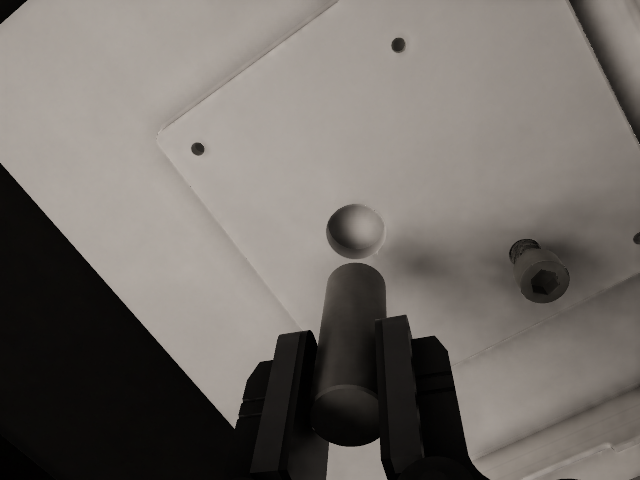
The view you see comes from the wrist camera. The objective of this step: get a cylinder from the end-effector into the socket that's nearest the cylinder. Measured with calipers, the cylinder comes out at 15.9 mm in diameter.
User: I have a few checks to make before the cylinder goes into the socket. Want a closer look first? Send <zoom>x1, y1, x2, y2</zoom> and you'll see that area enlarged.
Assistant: <zoom>190, 90, 560, 460</zoom>
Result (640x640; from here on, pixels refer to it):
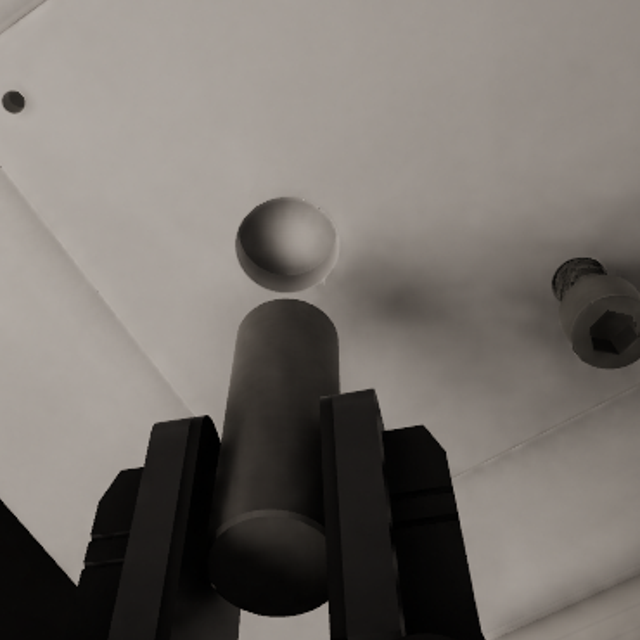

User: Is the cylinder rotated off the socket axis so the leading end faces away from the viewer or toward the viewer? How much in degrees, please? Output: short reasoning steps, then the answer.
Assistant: Leading end at x=287, y=341
30 mm back along its center line: x=280, y=461
If it were straight, that would be at x=285, y=448
The difference has a component of 13.7 px away from the viewer
At about 6.58 px/mm, that's 13.7 / 6.58 = 2.1 mm
Its back end leans asin(2.1 / 30) = 4° that way, so its leading end points toward the viewer
Answer: toward, 4°

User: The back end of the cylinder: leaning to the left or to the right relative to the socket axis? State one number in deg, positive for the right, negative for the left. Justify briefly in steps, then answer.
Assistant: Leading end at x=287, y=341
30 mm back along its center line: x=280, y=461
If it were straight, that would be at x=285, y=448
The difference has a component of 5.1 px to the left
At about 7.76 px/mm, that's 5.1 / 7.76 = 0.7 mm
Its back end leans asin(0.7 / 30) = 1° that way, so its leading end points to the right
Answer: -1

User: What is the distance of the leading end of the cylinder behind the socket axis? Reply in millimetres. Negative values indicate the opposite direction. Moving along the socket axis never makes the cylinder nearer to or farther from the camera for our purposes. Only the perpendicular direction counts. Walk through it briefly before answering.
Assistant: Leading end at x=287, y=341, socket at x=287, y=246
Gap along the axis ≈ 17.5 mm
Pushed straight in, it lands at x=288, y=295
Its miss has a component of 49.2 px away from the viewer
Scale that way ≈ 5.38 px/mm
Offset = 49.2 / 5.38 = 9.1 mm
Answer: +9.1

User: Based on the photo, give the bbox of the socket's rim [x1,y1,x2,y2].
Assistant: [236, 198, 338, 292]

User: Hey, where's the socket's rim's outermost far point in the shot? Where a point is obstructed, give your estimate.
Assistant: x=286, y=292

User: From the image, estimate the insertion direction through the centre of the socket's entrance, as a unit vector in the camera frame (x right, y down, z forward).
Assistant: [0.07, -0.38, 0.92]

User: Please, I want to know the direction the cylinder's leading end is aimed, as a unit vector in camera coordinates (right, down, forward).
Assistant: [0.09, -0.44, 0.89]
